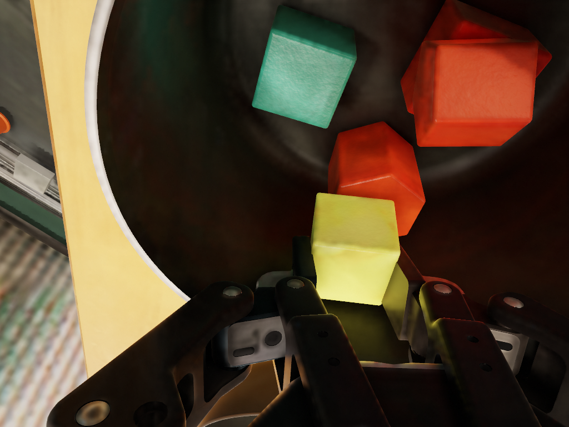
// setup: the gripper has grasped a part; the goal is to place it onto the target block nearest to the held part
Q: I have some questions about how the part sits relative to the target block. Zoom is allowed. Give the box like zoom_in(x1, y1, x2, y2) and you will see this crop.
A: zoom_in(200, 80, 480, 360)
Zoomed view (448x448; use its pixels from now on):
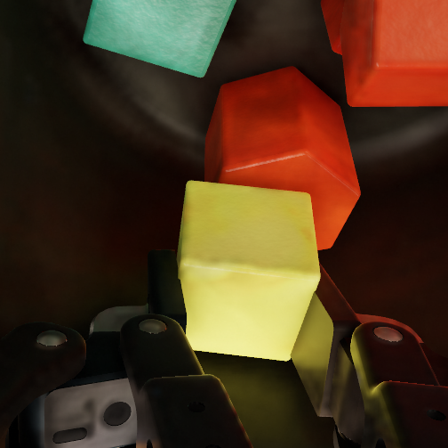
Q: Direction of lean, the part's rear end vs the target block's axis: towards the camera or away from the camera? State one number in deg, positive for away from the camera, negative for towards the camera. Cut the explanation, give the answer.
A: -1
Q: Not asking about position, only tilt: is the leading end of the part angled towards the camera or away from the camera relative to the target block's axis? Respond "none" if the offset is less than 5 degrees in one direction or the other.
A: none
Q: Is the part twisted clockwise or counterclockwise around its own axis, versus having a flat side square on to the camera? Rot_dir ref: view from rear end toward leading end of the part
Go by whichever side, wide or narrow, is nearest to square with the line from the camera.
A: clockwise
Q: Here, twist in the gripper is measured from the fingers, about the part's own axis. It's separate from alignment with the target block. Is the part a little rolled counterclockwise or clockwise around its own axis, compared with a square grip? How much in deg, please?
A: 0 degrees
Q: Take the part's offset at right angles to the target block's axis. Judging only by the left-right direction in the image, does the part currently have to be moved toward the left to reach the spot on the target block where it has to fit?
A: No
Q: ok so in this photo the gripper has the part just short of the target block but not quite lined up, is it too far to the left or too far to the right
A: too far to the left
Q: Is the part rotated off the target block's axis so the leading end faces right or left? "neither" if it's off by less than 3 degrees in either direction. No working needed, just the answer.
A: neither
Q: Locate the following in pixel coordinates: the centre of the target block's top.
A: (280, 211)
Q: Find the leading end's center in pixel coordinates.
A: (238, 230)
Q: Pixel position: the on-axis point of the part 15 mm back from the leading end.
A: (238, 274)
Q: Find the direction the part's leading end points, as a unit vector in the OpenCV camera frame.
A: [0.11, -0.69, 0.72]
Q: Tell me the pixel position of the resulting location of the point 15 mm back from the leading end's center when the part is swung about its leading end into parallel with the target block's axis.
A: (240, 274)
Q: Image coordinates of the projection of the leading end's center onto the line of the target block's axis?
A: (281, 229)
